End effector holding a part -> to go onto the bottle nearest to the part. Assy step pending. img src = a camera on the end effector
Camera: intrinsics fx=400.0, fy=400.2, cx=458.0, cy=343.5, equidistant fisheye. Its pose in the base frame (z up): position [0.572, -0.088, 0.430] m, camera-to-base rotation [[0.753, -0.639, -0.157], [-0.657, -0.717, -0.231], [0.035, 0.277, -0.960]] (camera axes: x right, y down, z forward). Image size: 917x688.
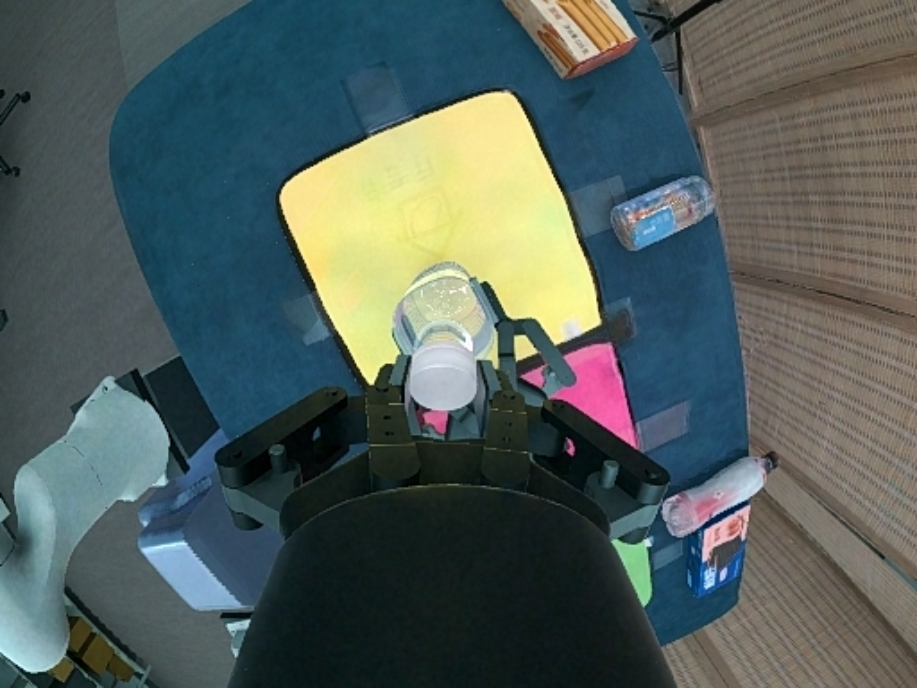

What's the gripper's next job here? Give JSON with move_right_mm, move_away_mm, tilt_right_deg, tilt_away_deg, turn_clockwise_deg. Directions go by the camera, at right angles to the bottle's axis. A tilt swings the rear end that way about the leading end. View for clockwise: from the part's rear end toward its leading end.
{"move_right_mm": -0.4, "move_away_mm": -1.9, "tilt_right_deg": 1, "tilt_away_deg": -25, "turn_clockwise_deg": 0}

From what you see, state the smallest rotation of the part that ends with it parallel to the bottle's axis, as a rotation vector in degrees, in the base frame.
[-18, 18, 0]

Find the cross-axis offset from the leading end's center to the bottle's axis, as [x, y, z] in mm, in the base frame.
[1.0, 1.7, 0.0]
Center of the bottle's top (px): (442, 356)
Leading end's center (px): (443, 364)
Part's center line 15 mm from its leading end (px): (443, 387)
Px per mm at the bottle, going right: 2.0
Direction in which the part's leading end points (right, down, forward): [-0.01, -0.66, 0.75]
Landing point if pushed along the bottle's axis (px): (443, 359)
